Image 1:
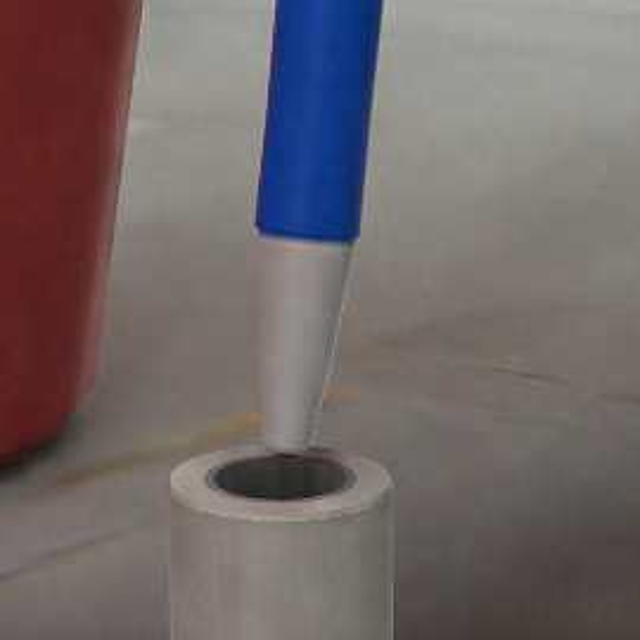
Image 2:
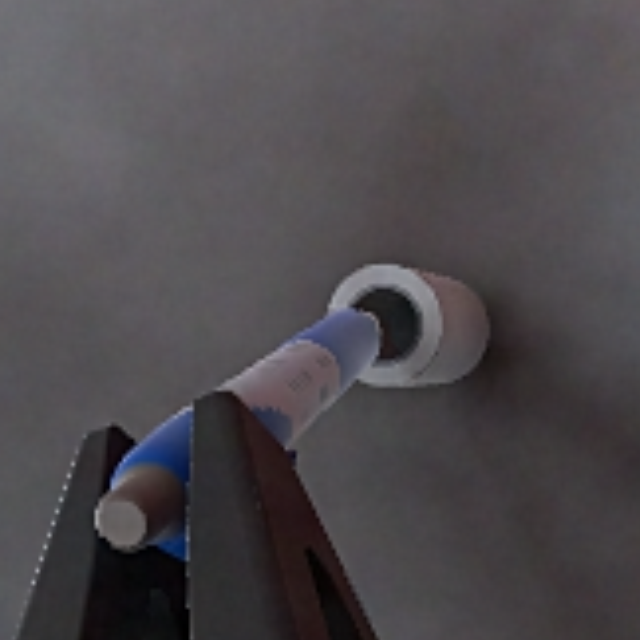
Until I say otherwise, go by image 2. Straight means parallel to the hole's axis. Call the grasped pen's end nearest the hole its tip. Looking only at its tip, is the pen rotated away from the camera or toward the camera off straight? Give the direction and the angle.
Away from the camera, 9.7°

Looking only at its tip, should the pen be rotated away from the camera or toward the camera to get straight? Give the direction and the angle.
Toward the camera, 9.7°

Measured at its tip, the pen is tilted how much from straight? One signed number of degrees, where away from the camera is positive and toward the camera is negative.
+9.7°

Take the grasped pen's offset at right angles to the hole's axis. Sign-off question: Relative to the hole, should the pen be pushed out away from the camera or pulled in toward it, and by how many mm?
In toward the camera, 2 mm

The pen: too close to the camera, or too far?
Too far

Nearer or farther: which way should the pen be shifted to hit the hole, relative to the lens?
Nearer

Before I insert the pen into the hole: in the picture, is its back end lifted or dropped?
Dropped

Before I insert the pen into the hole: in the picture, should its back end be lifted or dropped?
Lifted
